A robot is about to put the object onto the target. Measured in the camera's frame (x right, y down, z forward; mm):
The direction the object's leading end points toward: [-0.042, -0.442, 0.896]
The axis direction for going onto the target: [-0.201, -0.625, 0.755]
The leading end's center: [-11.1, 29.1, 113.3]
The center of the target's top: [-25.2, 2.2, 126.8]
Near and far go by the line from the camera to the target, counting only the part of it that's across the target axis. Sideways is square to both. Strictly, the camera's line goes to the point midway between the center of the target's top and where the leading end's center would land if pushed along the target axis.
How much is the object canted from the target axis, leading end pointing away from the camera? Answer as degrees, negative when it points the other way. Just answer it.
13.4

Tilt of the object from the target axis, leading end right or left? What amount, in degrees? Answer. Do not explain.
9.1° right

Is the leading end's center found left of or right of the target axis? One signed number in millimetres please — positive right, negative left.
8

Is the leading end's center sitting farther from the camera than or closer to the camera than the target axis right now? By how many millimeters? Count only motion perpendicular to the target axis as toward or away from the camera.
12 mm farther
